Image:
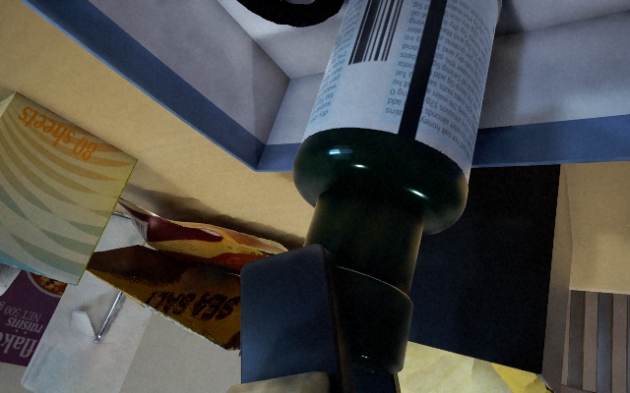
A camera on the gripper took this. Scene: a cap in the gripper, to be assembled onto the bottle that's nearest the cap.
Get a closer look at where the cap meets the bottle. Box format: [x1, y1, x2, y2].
[250, 140, 490, 380]
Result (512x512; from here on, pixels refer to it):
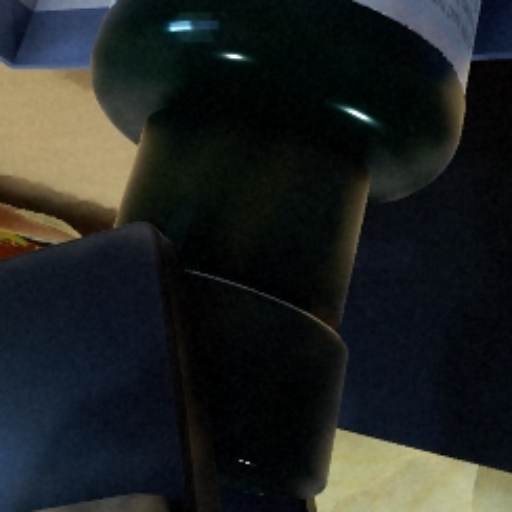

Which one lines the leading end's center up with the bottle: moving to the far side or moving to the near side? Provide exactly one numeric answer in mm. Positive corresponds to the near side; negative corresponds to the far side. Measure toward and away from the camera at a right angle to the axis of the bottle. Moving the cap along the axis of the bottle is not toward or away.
-0.3

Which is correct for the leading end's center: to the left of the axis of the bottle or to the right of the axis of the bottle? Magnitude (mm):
2.8 mm left

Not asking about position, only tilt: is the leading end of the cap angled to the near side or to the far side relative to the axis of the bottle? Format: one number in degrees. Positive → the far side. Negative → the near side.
4

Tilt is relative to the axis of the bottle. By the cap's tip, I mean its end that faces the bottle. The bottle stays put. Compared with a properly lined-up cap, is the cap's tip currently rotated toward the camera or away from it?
The tip is rotated 4° away from the camera.
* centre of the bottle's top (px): (219, 293)
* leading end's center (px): (191, 312)
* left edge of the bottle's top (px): (102, 261)
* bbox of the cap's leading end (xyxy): [42, 253, 349, 362]
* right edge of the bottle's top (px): (340, 327)
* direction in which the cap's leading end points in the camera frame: [0.27, -0.88, 0.40]
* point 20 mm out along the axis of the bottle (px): (178, 453)
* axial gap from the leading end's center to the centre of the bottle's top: 3.3 mm
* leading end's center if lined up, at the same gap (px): (212, 318)
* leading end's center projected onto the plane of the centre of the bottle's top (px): (198, 287)
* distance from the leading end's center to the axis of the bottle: 2.8 mm
